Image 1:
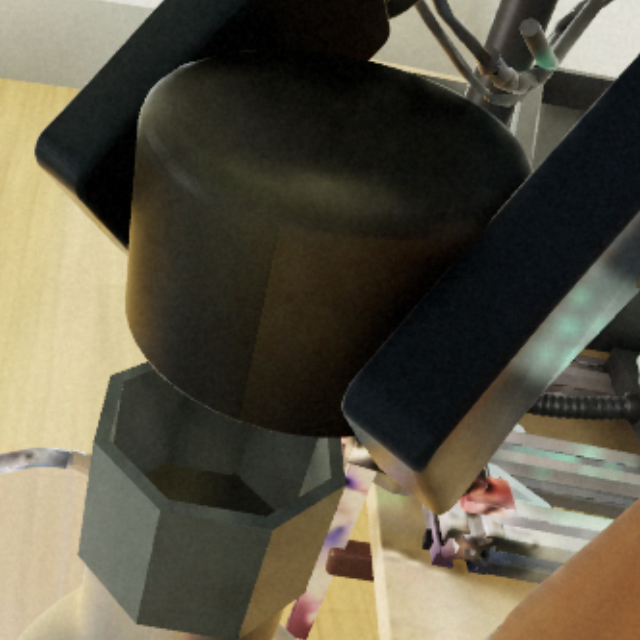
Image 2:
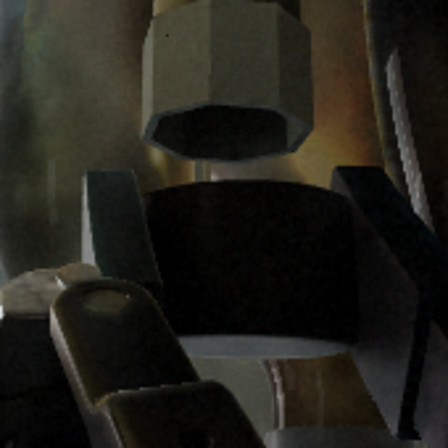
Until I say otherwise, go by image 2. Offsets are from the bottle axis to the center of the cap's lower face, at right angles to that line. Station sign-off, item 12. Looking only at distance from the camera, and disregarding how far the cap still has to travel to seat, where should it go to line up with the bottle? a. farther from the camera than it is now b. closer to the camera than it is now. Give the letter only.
a
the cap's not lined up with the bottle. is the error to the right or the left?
to the right
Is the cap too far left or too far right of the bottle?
right
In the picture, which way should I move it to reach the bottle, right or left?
left
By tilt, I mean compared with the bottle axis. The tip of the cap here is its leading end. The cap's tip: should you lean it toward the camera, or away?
away
